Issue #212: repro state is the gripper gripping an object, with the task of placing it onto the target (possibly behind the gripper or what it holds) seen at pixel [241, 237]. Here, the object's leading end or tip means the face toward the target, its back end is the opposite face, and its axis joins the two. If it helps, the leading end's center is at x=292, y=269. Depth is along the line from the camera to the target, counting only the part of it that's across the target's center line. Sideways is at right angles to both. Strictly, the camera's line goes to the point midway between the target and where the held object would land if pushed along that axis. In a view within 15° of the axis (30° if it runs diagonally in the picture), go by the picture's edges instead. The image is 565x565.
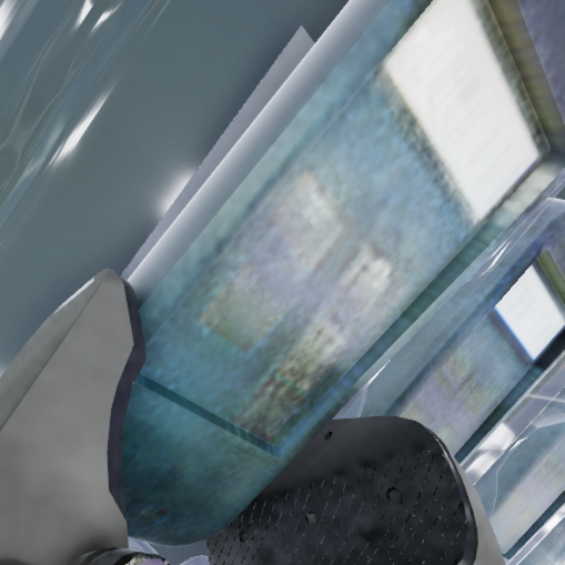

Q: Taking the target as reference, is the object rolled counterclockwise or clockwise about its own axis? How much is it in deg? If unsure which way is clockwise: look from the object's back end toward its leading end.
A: 1 deg clockwise
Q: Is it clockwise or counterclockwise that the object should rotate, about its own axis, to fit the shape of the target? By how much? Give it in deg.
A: 1 deg counterclockwise
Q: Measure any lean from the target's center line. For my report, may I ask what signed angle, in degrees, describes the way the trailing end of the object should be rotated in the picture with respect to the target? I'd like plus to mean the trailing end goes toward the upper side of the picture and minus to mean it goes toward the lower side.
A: +4°
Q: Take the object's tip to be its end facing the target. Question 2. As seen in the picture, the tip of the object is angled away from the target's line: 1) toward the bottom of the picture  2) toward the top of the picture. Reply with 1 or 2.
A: 2
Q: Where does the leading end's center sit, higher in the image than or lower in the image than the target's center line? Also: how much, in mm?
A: 0 mm
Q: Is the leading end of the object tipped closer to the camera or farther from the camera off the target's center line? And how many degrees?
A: 1 deg farther
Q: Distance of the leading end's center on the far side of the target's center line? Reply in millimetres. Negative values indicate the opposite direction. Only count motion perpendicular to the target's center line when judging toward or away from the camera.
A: +5
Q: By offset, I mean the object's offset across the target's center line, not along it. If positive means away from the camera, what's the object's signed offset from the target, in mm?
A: +5 mm
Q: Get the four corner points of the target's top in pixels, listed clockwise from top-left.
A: x=301, y=21, x=392, y=149, x=197, y=398, x=77, y=333
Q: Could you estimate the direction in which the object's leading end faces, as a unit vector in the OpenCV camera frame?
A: [-0.33, -0.51, 0.79]
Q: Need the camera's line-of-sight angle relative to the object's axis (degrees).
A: 37
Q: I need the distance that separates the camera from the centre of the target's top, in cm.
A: 10.7 cm
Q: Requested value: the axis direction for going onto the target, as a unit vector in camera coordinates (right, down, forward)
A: [-0.39, -0.45, 0.80]
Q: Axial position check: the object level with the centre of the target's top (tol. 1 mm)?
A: No
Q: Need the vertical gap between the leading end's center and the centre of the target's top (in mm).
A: 14
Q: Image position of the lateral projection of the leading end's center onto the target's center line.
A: x=274, y=256
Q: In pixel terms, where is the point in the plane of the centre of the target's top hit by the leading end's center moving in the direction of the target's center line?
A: x=258, y=249
